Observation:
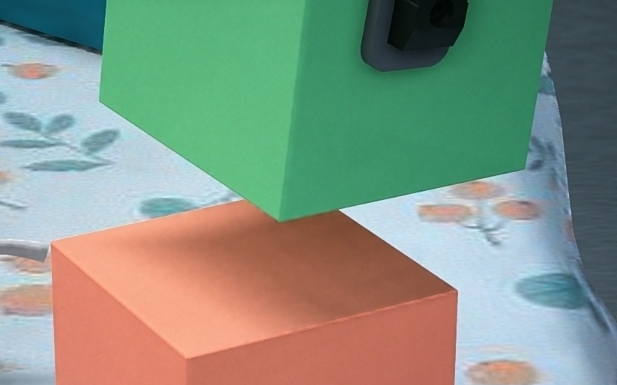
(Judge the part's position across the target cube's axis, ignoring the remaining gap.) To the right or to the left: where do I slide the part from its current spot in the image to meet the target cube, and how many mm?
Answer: To the left, 14 mm
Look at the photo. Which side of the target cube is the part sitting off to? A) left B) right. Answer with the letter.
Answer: B
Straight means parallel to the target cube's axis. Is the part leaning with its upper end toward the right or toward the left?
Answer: Its upper end is leaning toward the right.
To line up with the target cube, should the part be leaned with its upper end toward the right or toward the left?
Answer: Its upper end should be leaned toward the left.
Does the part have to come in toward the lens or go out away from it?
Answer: in
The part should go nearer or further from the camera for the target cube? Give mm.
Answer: Nearer, 5 mm.
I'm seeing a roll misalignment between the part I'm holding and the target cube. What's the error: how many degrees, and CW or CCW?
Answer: 7° CCW
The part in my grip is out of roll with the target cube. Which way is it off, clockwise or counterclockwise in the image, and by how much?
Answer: Counterclockwise, by 7°.
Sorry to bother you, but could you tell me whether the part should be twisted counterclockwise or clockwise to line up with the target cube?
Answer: Clockwise
